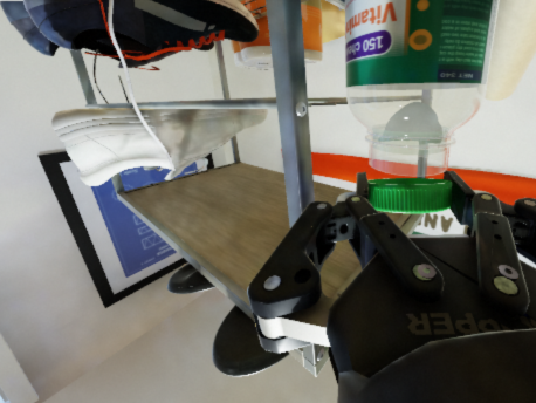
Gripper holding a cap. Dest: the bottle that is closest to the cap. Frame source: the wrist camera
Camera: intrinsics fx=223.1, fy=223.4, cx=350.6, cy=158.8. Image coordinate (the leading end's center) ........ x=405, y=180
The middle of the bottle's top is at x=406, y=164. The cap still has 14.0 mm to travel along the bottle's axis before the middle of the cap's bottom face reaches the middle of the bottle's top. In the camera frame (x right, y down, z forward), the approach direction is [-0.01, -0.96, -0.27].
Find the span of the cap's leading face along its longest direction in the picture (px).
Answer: 88 px
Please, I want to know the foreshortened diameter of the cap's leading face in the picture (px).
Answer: 7 px
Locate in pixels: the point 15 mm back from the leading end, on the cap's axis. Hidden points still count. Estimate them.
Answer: x=406, y=202
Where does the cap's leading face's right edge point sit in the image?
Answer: x=451, y=180
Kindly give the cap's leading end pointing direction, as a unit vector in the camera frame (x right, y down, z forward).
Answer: [-0.02, -1.00, 0.02]
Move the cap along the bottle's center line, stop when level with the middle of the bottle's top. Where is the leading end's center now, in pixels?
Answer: x=406, y=161
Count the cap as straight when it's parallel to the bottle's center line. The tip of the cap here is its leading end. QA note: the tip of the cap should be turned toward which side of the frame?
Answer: Right
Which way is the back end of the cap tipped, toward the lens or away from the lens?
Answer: Toward the lens
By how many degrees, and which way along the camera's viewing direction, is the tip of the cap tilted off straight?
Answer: 16.0° away from the camera
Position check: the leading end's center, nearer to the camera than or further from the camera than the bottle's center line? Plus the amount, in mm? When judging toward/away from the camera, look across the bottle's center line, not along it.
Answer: Unclear from this view: probably between 3.0 mm nearer and 9.0 mm further. A closer look or another angle would help.
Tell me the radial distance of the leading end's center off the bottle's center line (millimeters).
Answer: 5.8 mm
